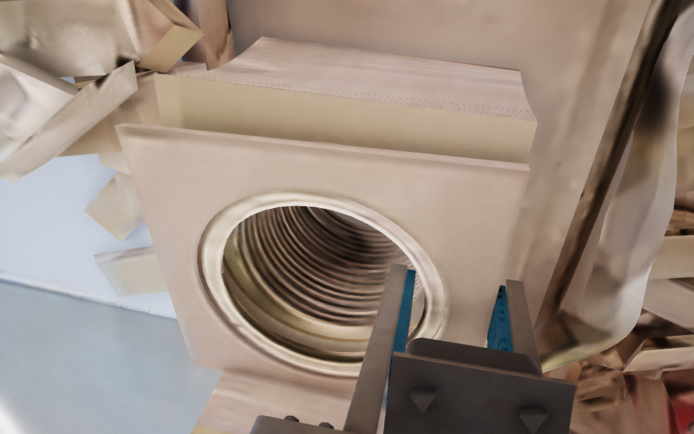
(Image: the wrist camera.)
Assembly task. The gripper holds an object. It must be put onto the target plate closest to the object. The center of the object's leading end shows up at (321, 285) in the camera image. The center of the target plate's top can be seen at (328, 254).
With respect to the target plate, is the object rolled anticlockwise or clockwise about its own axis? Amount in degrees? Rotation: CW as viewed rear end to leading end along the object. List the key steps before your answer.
Across its leading end, its midline runs from (168, 262) to (491, 311)
Matched to the target plate, that would run from (167, 258) to (490, 315)
So it's rolled about 2° anticlockwise
Final answer: 2 degrees anticlockwise

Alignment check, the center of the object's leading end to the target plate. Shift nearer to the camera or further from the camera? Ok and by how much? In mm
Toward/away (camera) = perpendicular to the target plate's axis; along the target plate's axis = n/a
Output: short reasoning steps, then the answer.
Leading end at (321, 285), target plate at (328, 254)
Gap along the axis ≈ 9.4 mm
Pushed straight on, it lands at (327, 270)
Its miss has a component of 15.4 px further from the camera
Scale that way ≈ 2.0 px/mm
Offset = 15.4 / 2.0 = 7.7 mm
Final answer: 7.7 mm nearer

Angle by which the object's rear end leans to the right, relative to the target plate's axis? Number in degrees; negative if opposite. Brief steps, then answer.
Leading end at (321, 285)
10 mm back along its center line: (314, 305)
If it were straight, that would be at (313, 303)
The difference has a component of 1.2 px to the right
At about 2.79 px/mm, that's 1.2 / 2.79 = 0.4 mm
Its rear end leans asin(0.4 / 10) = 2° that way, so its leading end points to the left
Final answer: 2

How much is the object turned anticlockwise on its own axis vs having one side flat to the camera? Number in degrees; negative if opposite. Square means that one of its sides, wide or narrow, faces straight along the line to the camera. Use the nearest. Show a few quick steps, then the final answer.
Across its leading end, its midline runs from (168, 262) to (491, 311)
Square to the camera, that would run from (163, 231) to (477, 340)
So it's rolled about 16° anticlockwise
Final answer: 16

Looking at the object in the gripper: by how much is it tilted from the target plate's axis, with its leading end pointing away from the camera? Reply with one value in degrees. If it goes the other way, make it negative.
-6

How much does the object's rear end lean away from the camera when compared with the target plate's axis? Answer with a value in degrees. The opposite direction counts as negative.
6

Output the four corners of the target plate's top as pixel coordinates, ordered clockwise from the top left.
(151, 72), (540, 121), (465, 395), (194, 338)

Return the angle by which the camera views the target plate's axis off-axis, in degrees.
39
